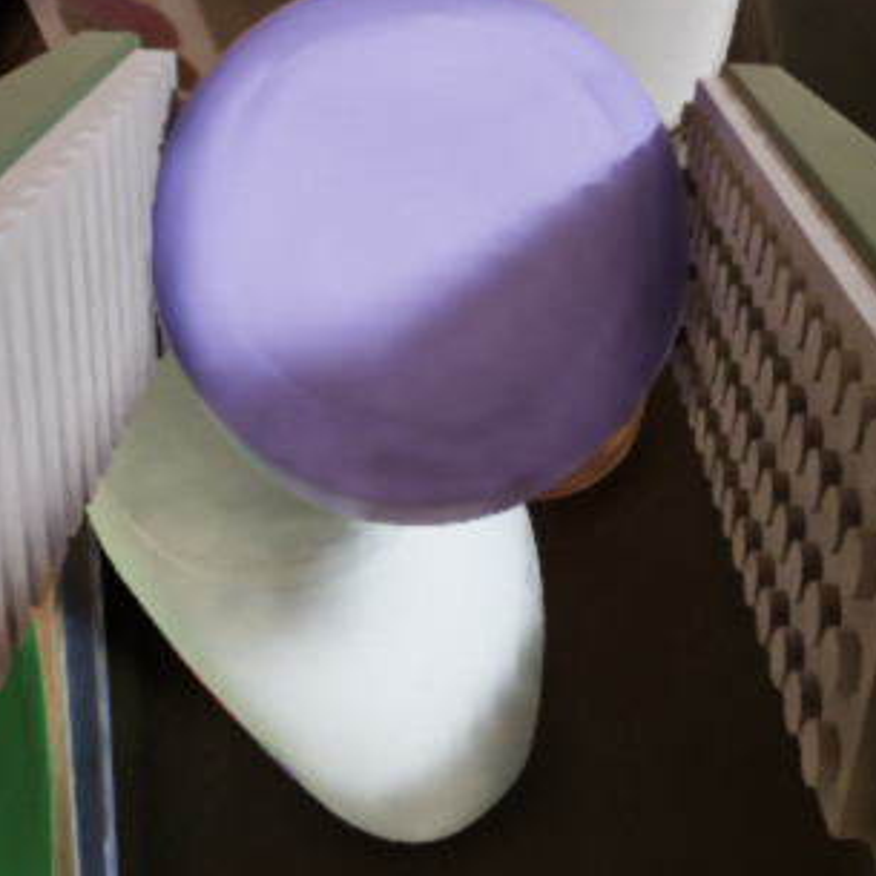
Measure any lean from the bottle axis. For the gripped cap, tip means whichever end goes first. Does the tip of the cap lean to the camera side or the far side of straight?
It leans to the far side, by 12°.

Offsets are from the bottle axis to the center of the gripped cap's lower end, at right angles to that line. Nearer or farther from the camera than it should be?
nearer

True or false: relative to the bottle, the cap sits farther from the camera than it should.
False

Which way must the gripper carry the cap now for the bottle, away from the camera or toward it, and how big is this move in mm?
Away from the camera, 8.5 mm.

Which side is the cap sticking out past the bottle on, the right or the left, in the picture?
right
